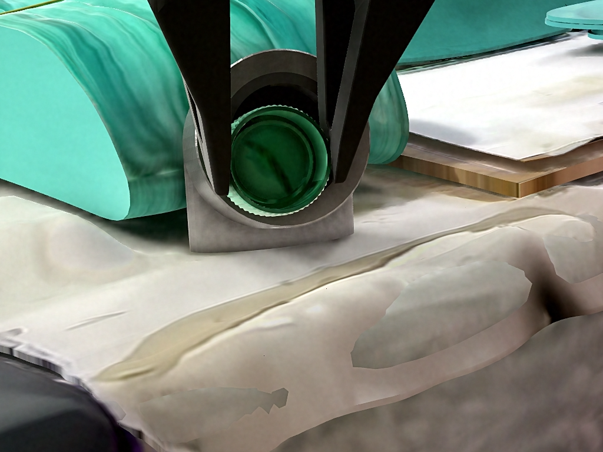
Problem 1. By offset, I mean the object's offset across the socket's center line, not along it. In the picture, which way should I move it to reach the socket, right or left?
right

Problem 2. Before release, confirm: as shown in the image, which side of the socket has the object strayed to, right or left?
Left

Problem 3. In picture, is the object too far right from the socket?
No

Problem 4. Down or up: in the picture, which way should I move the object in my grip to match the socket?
up

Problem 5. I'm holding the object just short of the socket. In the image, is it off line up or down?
down

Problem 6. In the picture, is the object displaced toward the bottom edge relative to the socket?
Yes
